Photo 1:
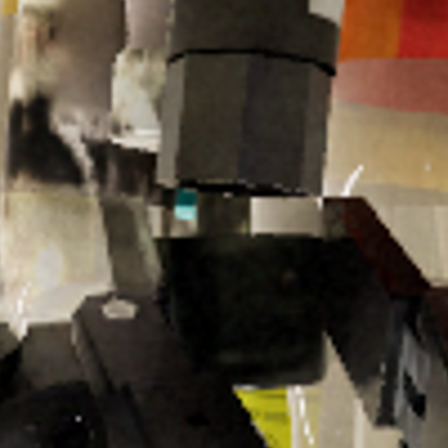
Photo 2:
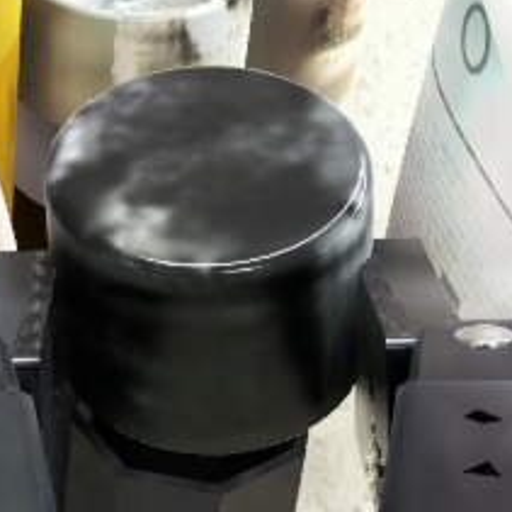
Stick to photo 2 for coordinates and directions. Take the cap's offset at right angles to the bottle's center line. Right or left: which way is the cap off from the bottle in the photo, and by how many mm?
Right, 1.4 mm
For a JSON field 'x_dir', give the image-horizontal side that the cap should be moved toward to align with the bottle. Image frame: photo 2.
left
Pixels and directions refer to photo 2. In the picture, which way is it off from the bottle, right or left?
right
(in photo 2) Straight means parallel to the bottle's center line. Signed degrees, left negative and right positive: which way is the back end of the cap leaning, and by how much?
-7°
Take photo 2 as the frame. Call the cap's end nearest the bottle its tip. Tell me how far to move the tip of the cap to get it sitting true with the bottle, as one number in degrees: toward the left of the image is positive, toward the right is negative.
7°
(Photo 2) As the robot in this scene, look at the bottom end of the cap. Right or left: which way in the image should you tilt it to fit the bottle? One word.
left
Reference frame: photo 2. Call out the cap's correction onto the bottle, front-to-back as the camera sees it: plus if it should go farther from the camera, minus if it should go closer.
-0.8 mm
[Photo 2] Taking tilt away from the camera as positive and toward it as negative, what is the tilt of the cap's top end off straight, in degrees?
-3°
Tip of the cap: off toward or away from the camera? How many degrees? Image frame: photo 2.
Away, 3°
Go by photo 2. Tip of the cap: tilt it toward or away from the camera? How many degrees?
Toward, 3°
